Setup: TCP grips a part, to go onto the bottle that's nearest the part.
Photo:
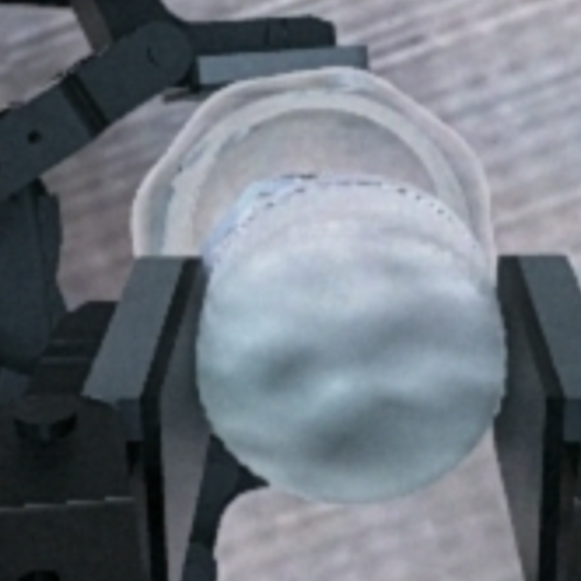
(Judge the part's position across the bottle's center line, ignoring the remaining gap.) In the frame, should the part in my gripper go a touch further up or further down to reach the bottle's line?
up
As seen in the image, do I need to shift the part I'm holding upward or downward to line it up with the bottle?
upward
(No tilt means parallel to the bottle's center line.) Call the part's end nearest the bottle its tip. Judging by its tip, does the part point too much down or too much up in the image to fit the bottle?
up
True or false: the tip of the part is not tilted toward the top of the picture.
False
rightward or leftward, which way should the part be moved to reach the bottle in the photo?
leftward
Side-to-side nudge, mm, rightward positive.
-4.9 mm
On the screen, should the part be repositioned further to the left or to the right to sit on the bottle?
It should be repositioned further to the left.
